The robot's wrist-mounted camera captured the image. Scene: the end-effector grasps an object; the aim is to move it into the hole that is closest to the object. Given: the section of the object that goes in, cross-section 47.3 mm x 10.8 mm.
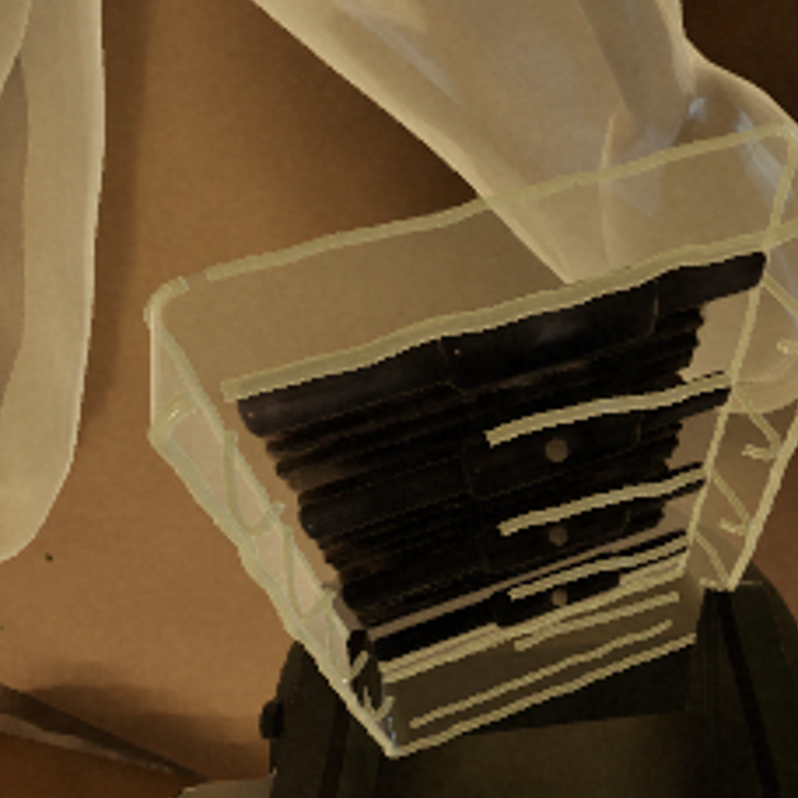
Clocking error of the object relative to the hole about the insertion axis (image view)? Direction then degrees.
CCW 16 deg
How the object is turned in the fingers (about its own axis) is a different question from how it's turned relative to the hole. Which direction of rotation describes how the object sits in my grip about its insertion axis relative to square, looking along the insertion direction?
Counterclockwise
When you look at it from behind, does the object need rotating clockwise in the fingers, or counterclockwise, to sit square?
clockwise
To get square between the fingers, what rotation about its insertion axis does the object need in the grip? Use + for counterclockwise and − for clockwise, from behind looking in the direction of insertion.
-20°
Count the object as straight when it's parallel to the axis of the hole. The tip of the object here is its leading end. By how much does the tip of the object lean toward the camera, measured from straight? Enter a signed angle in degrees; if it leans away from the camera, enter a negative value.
-10°
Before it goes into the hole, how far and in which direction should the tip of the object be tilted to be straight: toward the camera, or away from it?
10° toward the camera
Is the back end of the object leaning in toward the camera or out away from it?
toward
